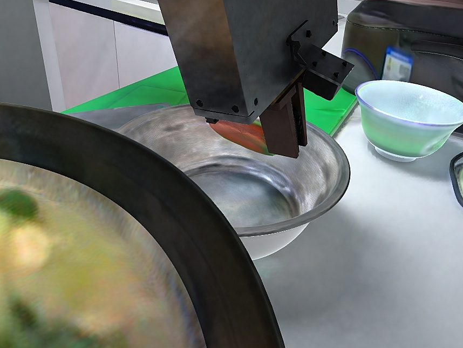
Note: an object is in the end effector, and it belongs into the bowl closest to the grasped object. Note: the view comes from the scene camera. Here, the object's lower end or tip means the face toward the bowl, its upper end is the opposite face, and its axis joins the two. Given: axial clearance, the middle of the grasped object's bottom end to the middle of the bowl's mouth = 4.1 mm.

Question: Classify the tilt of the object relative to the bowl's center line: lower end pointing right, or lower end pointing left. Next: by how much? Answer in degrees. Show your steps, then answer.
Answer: Lower end at (241, 145)
20 mm back along its center line: (245, 126)
If it were straight, that would be at (243, 125)
The difference has a component of 2.4 px right
At about 1.14 px/mm, that's 2.4 / 1.14 = 2.1 mm
Its upper end leans asin(2.1 / 20) = 6° that way, so its lower end points left
Final answer: left, 6 degrees
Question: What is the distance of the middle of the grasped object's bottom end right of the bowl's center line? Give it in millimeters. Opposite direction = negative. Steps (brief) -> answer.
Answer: Lower end at (241, 145), bowl at (227, 151)
Gap along the axis ≈ 4.1 mm
Pushed straight in, it lands at (241, 149)
Its miss has a component of 14.0 px right
Scale that way ≈ 1.11 px/mm
Offset = 14.0 / 1.11 = 12.6 mm
Final answer: 12.6
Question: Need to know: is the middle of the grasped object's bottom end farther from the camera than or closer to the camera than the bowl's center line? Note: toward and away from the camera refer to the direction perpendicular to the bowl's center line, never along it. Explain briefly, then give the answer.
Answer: Lower end at (241, 145), bowl at (227, 151)
Gap along the axis ≈ 4.1 mm
Pushed straight in, it lands at (241, 149)
Its miss has a component of 2.8 px farther from the camera
Scale that way ≈ 0.56 px/mm
Offset = 2.8 / 0.56 = 5.0 mm
Final answer: farther
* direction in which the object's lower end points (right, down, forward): [-0.20, 0.85, 0.49]
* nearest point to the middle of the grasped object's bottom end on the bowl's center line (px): (227, 147)
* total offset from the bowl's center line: 13.6 mm
